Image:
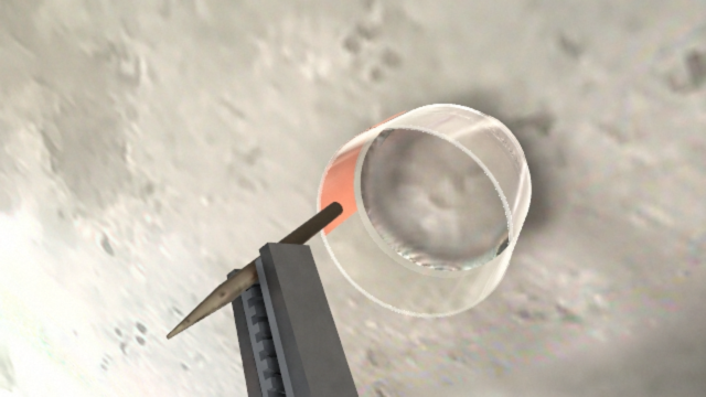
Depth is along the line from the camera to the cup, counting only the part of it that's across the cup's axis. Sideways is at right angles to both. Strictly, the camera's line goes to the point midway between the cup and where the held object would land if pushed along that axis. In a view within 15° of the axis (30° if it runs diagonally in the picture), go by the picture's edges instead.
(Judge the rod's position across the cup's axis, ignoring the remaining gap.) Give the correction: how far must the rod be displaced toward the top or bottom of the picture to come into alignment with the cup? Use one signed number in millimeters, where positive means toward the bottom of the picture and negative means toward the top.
+17 mm
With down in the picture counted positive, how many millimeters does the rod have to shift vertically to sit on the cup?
17 mm
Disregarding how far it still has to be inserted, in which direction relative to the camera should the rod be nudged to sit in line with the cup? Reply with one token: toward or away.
toward
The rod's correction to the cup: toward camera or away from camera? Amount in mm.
Toward camera, 13 mm.
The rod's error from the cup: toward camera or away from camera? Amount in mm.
Away from camera, 13 mm.
